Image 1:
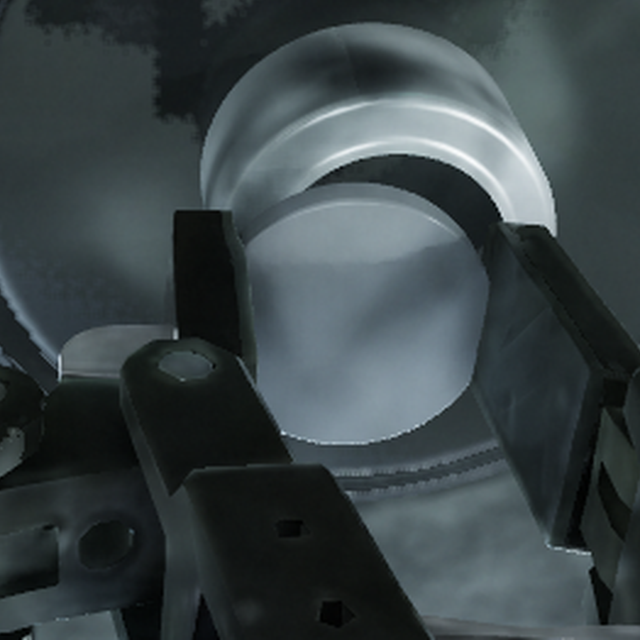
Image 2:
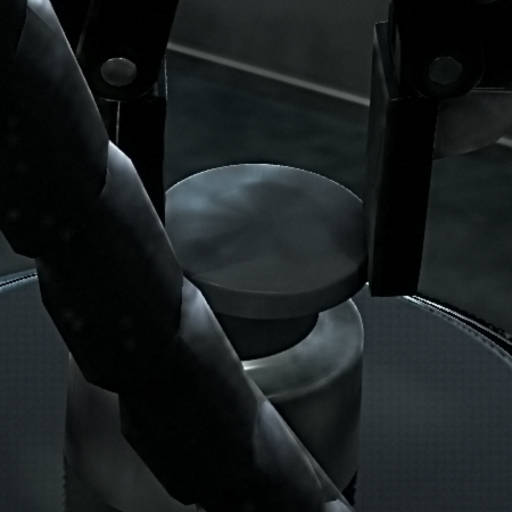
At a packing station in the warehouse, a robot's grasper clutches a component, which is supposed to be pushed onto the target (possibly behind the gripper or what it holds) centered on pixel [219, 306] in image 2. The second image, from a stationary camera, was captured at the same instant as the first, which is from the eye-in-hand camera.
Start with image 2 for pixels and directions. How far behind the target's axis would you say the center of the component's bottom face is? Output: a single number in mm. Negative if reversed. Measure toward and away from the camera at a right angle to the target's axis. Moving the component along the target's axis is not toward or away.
2.8
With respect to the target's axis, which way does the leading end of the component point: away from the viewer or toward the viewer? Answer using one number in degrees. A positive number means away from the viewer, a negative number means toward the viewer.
4
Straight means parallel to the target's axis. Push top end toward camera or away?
away
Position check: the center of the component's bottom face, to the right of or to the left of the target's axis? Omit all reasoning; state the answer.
Right
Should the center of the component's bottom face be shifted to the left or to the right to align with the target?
Left
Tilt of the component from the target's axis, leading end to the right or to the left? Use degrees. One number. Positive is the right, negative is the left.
0
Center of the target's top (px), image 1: (386, 261)
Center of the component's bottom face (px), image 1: (344, 305)
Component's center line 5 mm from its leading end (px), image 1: (350, 325)
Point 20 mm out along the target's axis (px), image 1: (414, 348)
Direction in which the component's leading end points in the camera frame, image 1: [0.02, -0.42, 0.91]
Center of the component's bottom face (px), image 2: (261, 256)
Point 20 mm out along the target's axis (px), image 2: (226, 194)
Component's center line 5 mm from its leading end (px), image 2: (263, 229)
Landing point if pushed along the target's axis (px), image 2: (258, 299)
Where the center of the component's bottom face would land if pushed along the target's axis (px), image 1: (336, 273)
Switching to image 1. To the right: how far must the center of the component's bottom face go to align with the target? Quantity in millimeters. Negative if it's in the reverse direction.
6.6
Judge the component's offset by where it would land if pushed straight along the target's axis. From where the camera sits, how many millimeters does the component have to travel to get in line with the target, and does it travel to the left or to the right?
6.6 mm, to the right
